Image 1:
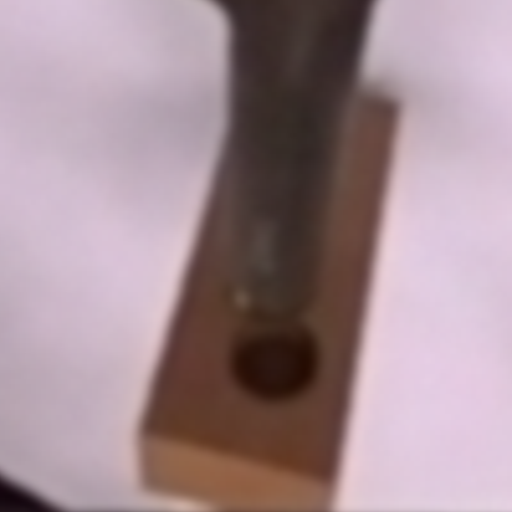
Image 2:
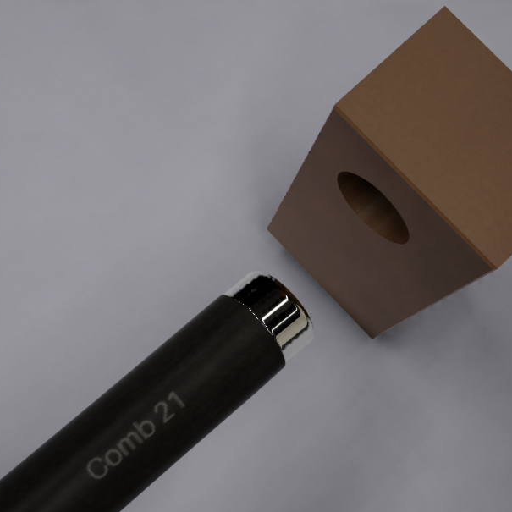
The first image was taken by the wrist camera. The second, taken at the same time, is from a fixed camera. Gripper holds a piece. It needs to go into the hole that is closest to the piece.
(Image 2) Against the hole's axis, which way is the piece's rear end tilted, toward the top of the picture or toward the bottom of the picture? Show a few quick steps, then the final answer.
Leading end at (285, 302)
50 mm back along its center line: (93, 467)
If it were straight, that would be at (99, 476)
The difference has a component of 10.3 px toward the top of the picture
At about 5.3 px/mm, that's 10.3 / 5.3 = 1.9 mm
Its rear end leans asin(1.9 / 50) = 2° that way, so its leading end points toward the bottom of the picture
Answer: up

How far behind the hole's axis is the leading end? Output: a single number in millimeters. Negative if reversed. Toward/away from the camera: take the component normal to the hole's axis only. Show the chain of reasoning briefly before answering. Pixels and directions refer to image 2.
Image 2: leading end at (285, 302), hole at (372, 208)
Image 1: leading end at (271, 280), hole at (273, 355)
Let g be the gap along the axis, d the offset away from image 2's camera, and s the offset downward in image 2
s ≈ 2.0 mm
In image 2 it looks 25.3 mm out along the axis: 0.94 g + 0.34 d = 25.3
In image 1 it looks 13.6 mm out along the axis: 0.42 g + 0.89 d + 0.15 s = 13.6
Solving: g = 25.9 mm, d = 2.7 mm
Answer: +2.7

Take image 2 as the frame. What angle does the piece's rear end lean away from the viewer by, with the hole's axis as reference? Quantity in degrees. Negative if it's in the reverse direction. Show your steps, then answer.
If it were straight, the piece would be seen about 77° from end-on
It's seen about 70° from end-on
Its rear end leans 77 - 70 = 7° toward the viewer, so its leading end points away from the viewer
Answer: -7

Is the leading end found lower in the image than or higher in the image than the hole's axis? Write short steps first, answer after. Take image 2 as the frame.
Leading end at (285, 302), hole at (372, 208)
Gap along the axis ≈ 25.9 mm
Pushed straight in, it lands at (376, 218)
Its miss has a component of 10.1 px toward the bottom of the picture
Scale that way ≈ 4.94 px/mm
Offset = 10.1 / 4.94 = 2.0 mm
Answer: lower
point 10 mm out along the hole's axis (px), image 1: (275, 333)
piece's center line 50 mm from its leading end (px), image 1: (284, 165)
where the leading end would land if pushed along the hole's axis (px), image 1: (267, 341)

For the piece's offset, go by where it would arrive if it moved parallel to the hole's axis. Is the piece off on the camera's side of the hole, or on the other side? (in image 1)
the other side

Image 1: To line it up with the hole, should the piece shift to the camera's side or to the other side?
the camera's side
